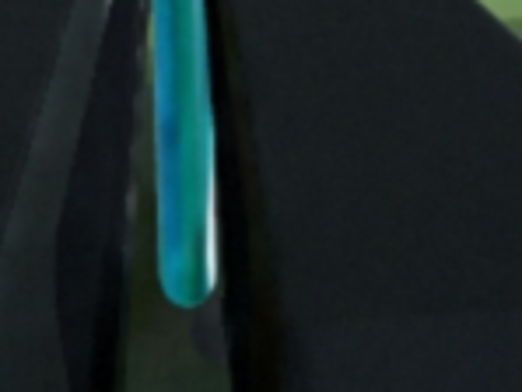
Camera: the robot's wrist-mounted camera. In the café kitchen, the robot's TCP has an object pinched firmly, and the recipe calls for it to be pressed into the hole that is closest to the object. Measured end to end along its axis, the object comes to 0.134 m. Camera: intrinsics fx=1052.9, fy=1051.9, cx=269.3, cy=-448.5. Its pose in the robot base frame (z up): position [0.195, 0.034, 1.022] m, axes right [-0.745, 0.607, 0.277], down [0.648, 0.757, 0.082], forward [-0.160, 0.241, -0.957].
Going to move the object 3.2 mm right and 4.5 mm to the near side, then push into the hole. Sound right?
Not yet. Swing the object's tail end 6° left, pivoting on its leading end. Then make that move, and push it straight in.

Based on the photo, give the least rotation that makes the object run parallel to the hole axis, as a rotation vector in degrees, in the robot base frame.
[1, -1, 6]

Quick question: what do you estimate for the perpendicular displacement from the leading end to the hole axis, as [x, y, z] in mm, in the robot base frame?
[-2.3, 1.4, 4.8]

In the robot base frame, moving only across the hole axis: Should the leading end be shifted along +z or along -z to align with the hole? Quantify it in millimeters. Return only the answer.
4.8 mm +z
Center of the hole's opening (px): (223, 329)
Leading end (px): (187, 284)
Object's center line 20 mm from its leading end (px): (183, 124)
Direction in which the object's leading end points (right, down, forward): [0.01, 0.99, 0.12]
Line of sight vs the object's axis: 48°
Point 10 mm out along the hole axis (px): (211, 249)
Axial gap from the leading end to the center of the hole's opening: 2.6 mm
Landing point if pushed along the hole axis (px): (190, 304)
